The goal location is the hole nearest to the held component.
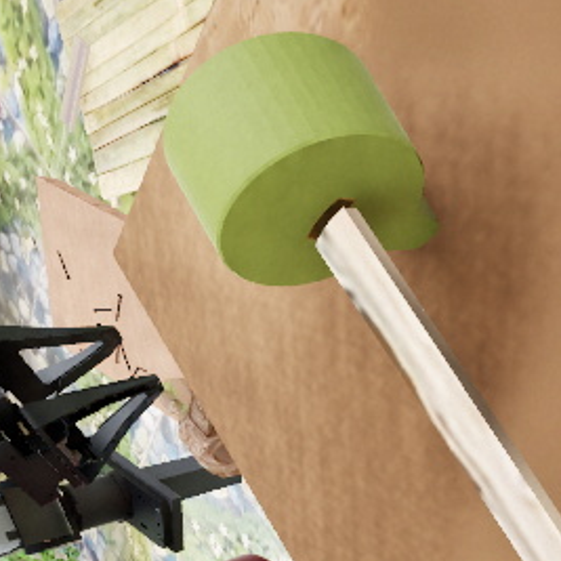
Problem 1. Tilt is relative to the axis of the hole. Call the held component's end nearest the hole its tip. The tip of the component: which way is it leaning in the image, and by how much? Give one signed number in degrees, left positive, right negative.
3°
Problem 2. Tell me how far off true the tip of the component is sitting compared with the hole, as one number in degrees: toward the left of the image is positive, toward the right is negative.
3°
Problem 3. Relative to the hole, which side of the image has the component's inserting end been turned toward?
Left
